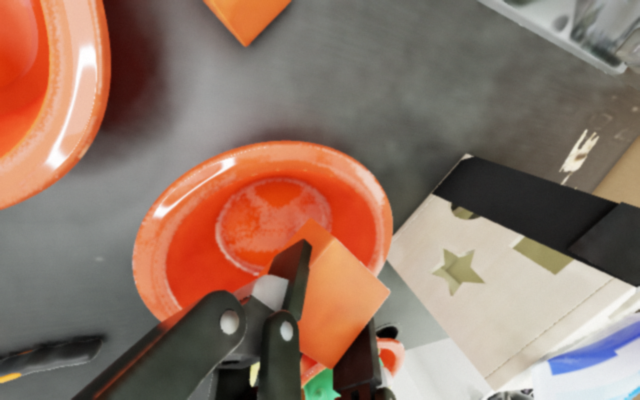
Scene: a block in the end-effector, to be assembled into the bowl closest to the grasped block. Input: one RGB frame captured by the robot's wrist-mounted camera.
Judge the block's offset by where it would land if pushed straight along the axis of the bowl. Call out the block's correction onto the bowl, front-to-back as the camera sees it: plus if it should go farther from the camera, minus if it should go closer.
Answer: +8.3 mm

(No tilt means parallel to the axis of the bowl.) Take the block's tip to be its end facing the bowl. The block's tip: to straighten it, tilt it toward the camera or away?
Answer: Toward, by 19°.

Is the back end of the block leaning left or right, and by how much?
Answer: Right, 7°

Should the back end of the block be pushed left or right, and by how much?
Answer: Left, 7°

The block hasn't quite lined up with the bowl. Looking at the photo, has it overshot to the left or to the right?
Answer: It has overshot to the right.

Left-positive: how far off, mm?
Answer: -13.1 mm

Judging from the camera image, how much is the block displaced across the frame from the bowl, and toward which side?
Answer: 13.1 mm toward the right
